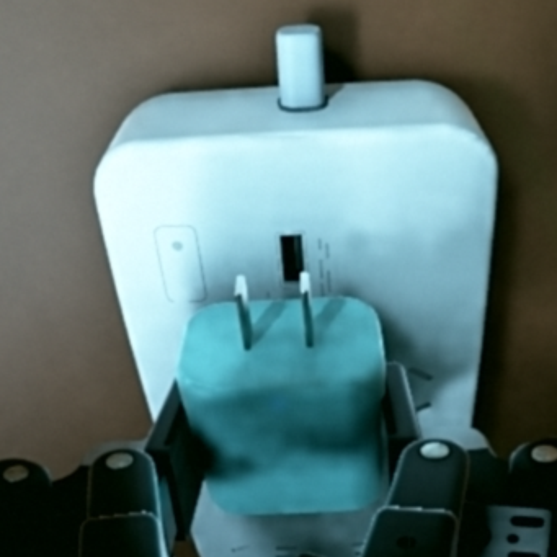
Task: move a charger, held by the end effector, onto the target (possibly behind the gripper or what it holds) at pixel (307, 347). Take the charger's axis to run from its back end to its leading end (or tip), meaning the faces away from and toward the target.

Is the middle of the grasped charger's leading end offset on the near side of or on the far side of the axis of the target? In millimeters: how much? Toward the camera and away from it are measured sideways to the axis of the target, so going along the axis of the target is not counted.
Far side, 3 mm
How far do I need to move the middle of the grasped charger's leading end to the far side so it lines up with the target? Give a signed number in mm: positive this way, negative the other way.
-3
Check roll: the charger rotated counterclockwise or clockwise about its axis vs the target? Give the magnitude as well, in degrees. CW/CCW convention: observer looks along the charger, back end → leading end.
0 deg
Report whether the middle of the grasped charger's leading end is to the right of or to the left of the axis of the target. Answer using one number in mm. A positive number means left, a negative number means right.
4
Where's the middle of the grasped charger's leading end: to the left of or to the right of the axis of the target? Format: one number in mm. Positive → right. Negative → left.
-4
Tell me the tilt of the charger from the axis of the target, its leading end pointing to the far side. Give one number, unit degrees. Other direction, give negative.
0
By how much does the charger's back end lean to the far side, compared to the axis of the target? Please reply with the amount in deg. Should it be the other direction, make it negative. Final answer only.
0
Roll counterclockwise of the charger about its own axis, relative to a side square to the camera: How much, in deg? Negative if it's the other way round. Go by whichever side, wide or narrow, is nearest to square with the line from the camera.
6
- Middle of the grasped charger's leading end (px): (289, 366)
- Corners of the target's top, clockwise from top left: (83, 150), (502, 127), (466, 474), (174, 489)
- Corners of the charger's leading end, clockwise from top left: (204, 300), (358, 292), (363, 421), (230, 427)
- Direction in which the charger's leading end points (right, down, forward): [-0.05, -0.47, 0.88]
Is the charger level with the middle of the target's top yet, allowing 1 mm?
No
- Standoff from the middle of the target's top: 3 mm
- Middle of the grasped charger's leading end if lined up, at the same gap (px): (307, 356)
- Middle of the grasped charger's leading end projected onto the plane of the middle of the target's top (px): (289, 357)
